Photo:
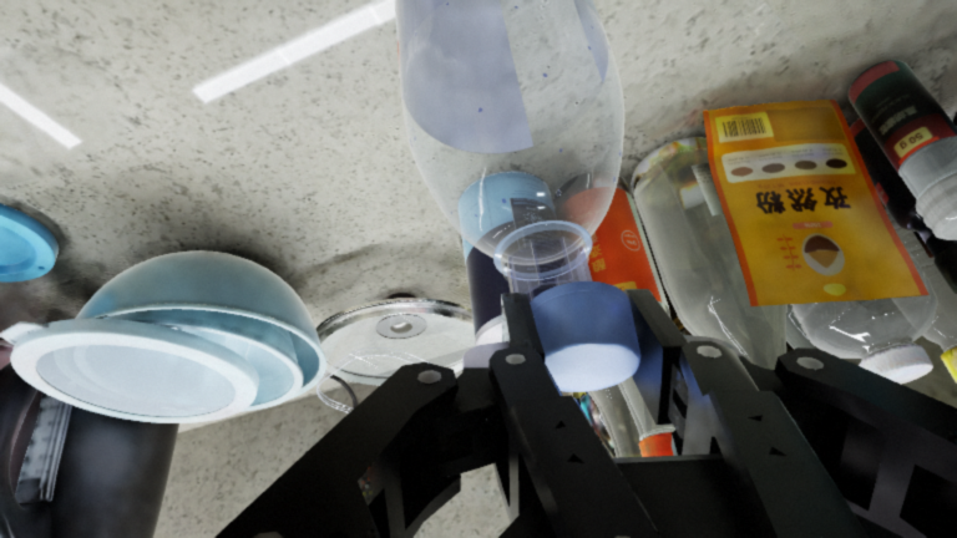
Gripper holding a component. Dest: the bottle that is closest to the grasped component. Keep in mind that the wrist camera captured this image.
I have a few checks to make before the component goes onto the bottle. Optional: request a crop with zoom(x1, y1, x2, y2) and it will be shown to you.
zoom(460, 220, 680, 440)
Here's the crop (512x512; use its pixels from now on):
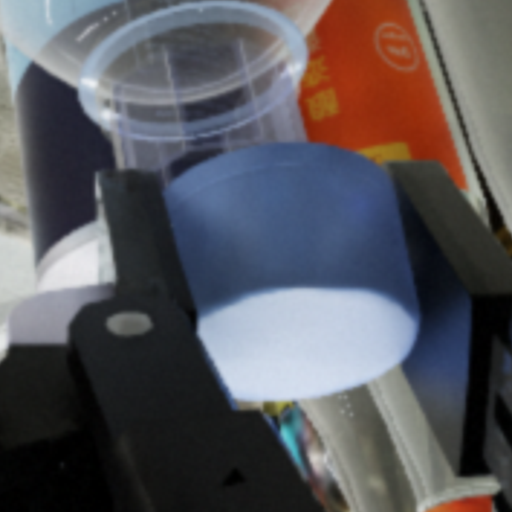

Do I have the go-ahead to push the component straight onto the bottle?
No. Swing the component's tail end 4° right and 5° away from the camera, pivoting on its leading end. Shift the component 5.9 mm left. Then slide it straight on.

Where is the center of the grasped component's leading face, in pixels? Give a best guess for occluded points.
(272, 212)

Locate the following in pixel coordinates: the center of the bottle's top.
(217, 189)

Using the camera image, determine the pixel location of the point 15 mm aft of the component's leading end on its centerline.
(289, 321)

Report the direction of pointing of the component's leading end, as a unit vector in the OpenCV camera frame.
[-0.03, -0.79, 0.61]

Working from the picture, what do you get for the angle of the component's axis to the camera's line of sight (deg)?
58°

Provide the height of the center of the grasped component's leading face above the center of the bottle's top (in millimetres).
4.7 mm

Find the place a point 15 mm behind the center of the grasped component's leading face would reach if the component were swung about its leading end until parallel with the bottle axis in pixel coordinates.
(298, 324)

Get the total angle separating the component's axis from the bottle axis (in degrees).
7°
